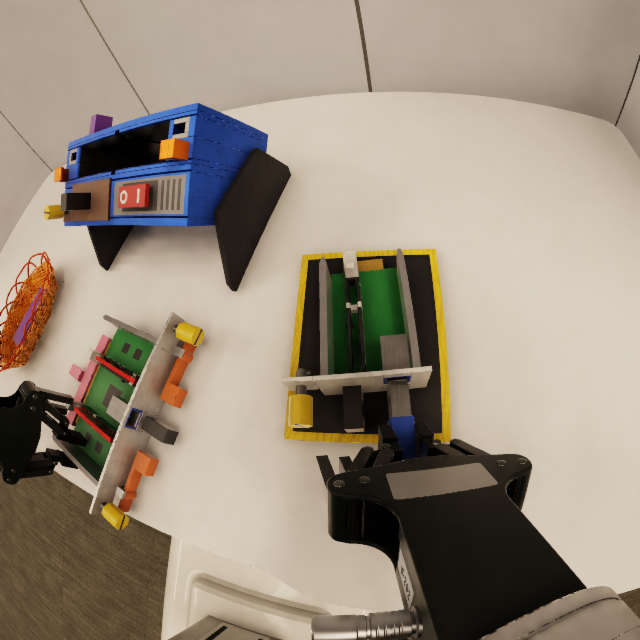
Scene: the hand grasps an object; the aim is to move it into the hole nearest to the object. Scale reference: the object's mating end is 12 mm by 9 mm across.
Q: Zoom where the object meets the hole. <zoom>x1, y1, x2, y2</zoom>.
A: <zoom>330, 350, 430, 450</zoom>
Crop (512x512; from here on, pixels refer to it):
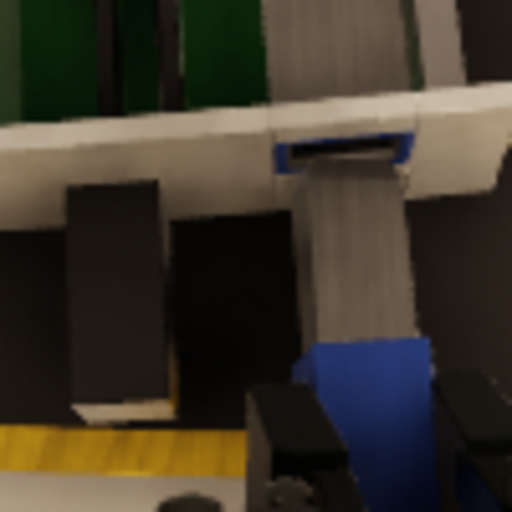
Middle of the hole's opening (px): [343, 153]
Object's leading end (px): [343, 167]
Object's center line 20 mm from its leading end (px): [357, 326]
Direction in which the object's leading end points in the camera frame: [-0.01, -0.87, 0.49]
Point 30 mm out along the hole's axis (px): [363, 397]
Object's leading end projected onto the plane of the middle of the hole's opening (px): [342, 158]
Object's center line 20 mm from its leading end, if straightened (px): [356, 327]
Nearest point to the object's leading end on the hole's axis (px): [344, 163]
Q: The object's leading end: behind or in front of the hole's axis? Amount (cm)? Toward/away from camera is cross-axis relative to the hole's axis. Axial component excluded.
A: Can't tell exactly from this view: somewhere between 0.00 cm and 1.00 cm behind. I'd look again from closer, or from another side.
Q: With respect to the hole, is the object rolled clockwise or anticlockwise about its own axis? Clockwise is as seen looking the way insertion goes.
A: Clockwise
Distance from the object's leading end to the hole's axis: 0.18 cm
